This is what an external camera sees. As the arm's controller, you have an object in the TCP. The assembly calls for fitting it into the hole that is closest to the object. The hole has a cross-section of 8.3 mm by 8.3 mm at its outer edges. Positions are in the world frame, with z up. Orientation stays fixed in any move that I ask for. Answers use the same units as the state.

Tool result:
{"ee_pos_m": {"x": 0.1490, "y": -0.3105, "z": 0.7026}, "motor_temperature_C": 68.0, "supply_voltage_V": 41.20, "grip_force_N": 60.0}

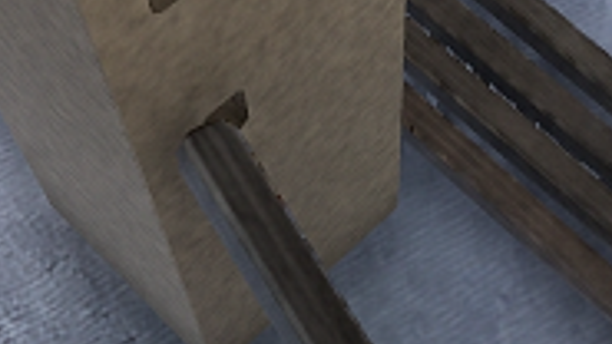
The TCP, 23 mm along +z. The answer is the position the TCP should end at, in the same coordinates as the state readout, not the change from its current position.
{"x": 0.1490, "y": -0.3105, "z": 0.7256}
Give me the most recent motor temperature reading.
68.0 C
